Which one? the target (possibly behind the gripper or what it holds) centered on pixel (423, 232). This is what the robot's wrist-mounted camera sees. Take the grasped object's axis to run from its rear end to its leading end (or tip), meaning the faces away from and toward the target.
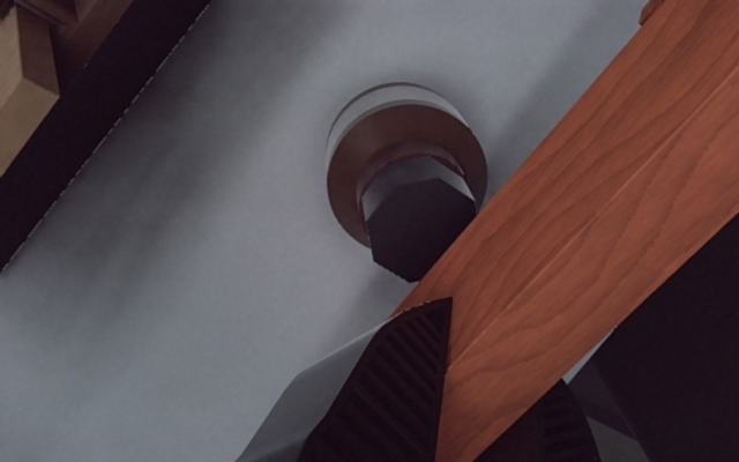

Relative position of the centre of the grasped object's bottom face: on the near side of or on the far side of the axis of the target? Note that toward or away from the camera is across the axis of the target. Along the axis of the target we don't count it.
Near side
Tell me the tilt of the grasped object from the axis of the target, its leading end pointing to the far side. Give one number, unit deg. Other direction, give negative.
-10
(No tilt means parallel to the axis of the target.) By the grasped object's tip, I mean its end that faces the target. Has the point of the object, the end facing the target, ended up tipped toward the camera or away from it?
Toward the camera
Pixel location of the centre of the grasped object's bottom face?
(421, 275)
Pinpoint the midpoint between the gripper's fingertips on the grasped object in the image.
(446, 343)
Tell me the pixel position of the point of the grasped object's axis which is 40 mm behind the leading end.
(464, 409)
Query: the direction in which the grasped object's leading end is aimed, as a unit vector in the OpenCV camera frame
[-0.14, -0.55, 0.82]
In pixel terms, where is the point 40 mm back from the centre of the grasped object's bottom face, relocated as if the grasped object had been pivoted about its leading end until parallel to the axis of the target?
(452, 384)
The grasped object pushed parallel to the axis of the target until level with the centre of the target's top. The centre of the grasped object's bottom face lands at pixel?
(404, 217)
